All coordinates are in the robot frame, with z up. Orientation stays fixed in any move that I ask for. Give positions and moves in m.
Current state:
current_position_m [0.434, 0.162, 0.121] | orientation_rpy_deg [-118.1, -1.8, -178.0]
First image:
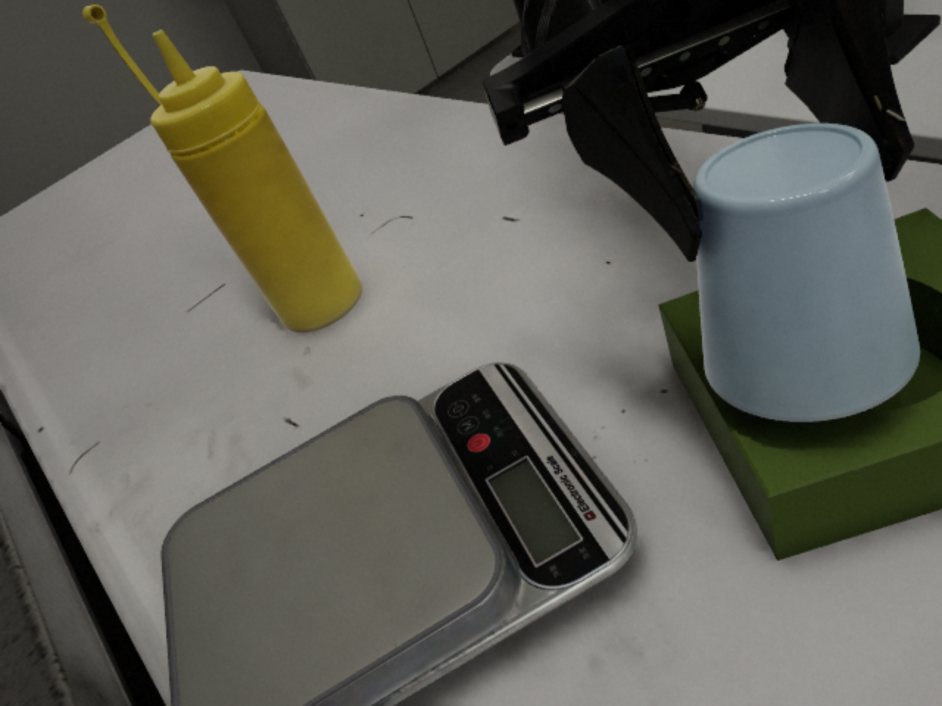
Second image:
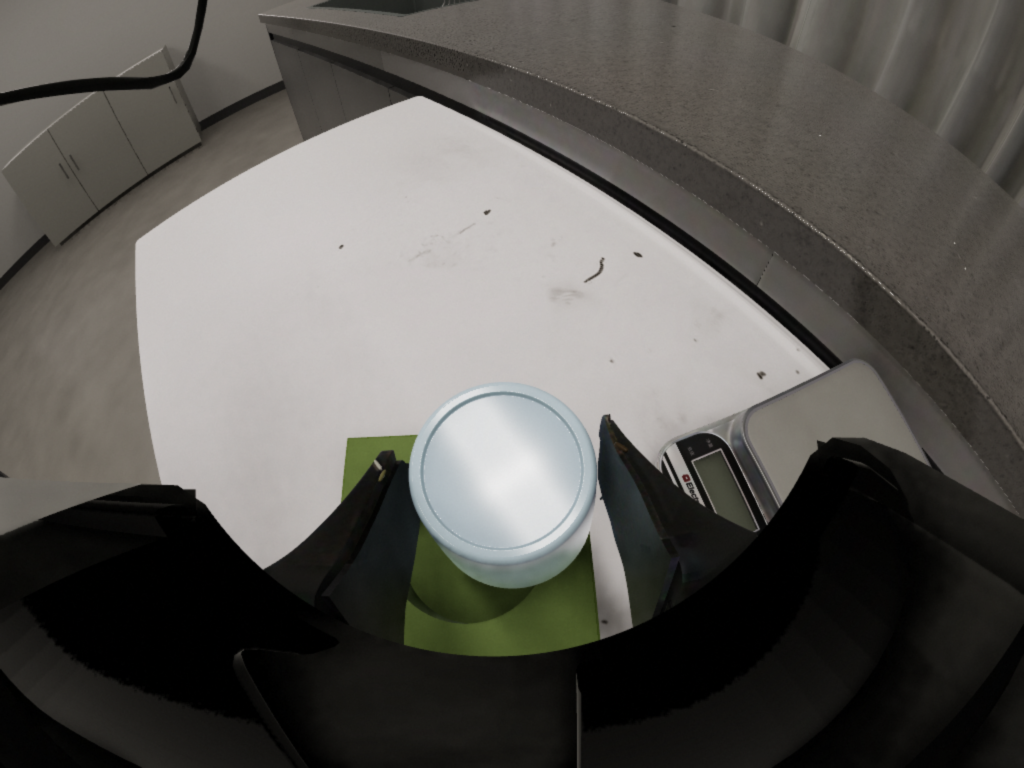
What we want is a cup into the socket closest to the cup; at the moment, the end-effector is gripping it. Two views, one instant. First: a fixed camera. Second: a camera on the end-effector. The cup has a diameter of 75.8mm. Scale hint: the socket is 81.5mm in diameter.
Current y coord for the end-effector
0.162 m
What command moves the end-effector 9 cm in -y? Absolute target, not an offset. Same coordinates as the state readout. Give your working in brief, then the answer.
Now at [0.434, 0.162, 0.121]
Move by [0.000, -0.090, 0.000]
x: 0.434 + 0.000 = 0.434
y: 0.162 - 0.090 = 0.072
z: 0.121 + 0.000 = 0.121
Final answer: [0.434, 0.072, 0.121]
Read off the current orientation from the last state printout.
[-118.1, -1.8, -178.0]
